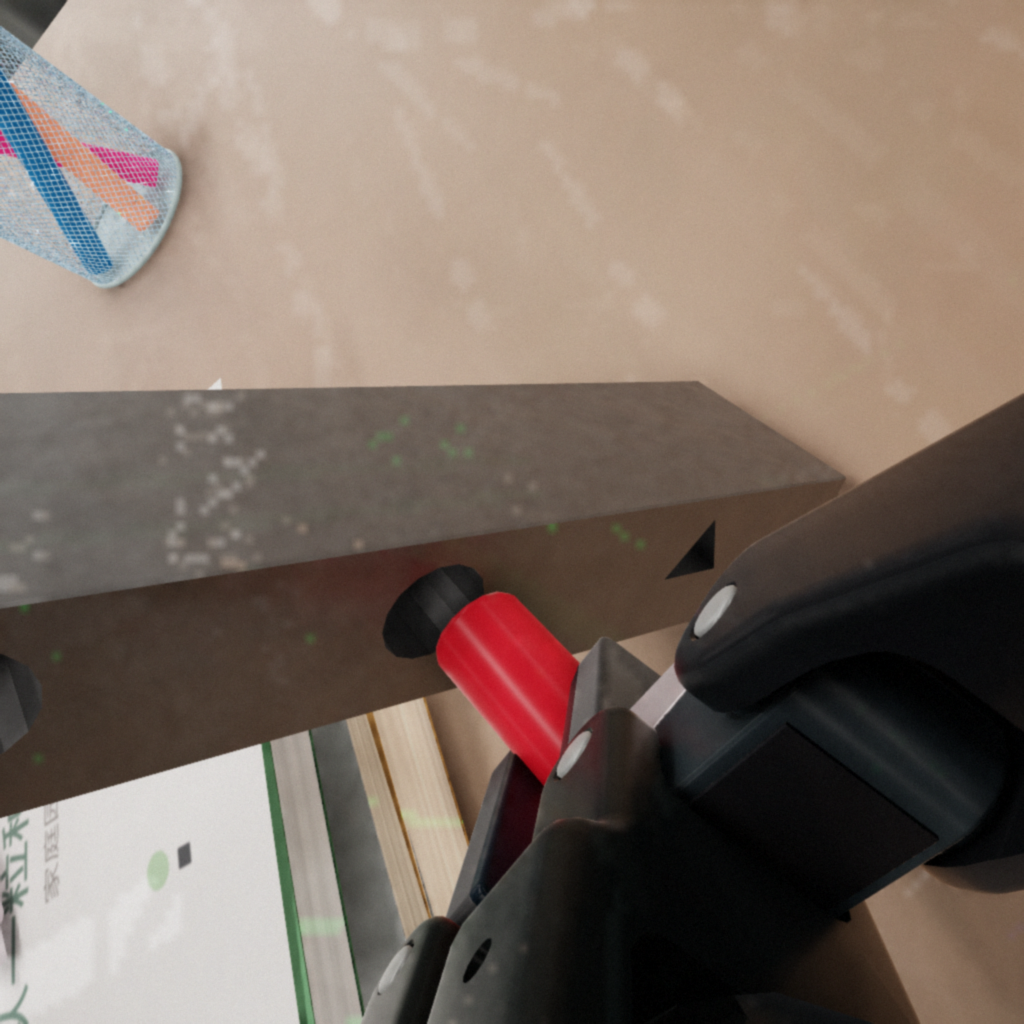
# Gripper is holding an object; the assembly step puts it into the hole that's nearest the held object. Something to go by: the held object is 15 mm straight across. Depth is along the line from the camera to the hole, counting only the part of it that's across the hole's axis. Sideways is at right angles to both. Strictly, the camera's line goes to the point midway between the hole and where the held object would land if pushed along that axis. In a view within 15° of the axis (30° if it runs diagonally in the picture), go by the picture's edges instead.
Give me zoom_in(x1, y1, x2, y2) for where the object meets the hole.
zoom_in(350, 480, 620, 750)
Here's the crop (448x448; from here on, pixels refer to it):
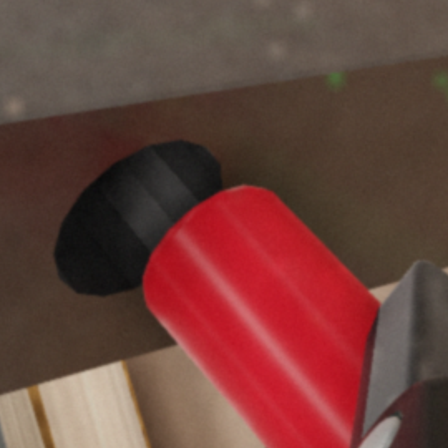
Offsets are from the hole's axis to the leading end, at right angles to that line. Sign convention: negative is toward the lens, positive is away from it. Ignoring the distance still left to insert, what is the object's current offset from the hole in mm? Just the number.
4.0
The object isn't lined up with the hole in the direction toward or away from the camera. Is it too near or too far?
Too far
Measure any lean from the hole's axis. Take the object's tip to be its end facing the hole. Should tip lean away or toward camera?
away
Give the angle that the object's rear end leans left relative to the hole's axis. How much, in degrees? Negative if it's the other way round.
-1.4
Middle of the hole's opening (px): (141, 220)
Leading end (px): (204, 243)
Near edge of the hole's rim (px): (100, 173)
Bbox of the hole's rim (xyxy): [55, 139, 221, 296]
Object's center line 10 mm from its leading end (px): (273, 319)
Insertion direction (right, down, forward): [-0.57, -0.55, 0.62]
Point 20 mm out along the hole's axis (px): (268, 375)
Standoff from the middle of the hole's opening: 3.6 mm
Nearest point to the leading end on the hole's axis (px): (162, 245)
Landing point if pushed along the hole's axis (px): (183, 218)
